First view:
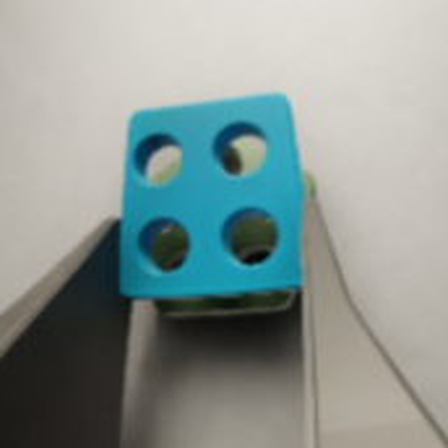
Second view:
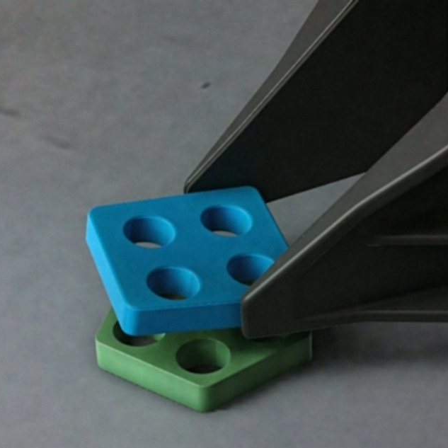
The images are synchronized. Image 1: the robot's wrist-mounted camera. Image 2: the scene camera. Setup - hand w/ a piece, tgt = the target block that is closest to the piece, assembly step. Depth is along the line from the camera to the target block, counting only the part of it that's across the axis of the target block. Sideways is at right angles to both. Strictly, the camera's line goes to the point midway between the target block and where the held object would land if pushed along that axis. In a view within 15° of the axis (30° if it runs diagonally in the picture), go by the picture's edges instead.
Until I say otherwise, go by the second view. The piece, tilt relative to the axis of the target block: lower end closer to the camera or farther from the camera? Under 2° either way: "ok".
ok

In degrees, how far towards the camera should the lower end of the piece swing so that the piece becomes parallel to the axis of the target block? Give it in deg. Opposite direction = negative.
1.3

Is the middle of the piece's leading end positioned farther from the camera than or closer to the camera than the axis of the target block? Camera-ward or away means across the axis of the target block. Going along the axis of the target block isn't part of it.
Farther

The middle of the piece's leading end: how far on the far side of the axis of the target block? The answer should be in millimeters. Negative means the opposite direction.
1.2

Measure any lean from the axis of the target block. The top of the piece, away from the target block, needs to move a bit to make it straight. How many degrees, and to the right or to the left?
8.1° to the left

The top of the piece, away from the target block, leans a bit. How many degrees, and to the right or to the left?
8.1° to the right

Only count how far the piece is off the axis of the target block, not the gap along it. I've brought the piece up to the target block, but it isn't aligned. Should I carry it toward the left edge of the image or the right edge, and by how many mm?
The right edge, 2.0 mm

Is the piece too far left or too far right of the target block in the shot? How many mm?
Left, 2.0 mm

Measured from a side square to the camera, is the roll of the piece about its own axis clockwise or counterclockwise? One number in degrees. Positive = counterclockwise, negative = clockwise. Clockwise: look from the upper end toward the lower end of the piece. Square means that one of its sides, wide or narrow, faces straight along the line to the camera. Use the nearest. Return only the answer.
22.5

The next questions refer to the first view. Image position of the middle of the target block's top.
[218, 222]

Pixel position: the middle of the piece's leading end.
[215, 201]

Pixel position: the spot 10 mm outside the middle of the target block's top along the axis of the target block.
[209, 210]

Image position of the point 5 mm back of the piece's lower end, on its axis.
[209, 197]

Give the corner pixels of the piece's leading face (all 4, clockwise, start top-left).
[131, 124], [296, 100], [318, 287], [133, 300]

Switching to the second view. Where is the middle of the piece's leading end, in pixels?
[192, 276]

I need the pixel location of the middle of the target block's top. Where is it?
[203, 314]

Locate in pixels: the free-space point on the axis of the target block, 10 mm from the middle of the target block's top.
[201, 282]

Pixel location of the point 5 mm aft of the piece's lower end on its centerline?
[194, 259]

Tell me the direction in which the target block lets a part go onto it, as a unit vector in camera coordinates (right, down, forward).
[0.04, 0.78, 0.62]

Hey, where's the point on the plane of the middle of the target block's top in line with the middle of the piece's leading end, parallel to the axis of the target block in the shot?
[194, 311]

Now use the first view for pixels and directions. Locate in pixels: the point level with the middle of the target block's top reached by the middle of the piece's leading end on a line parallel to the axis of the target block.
[224, 215]

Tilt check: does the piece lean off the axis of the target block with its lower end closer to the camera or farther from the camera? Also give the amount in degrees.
4.7° farther

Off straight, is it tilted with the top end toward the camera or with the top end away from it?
Top toward

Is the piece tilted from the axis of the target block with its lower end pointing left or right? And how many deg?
6.7° right

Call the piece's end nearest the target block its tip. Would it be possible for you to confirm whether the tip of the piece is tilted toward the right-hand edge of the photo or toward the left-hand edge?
It is tilted toward the right-hand edge.
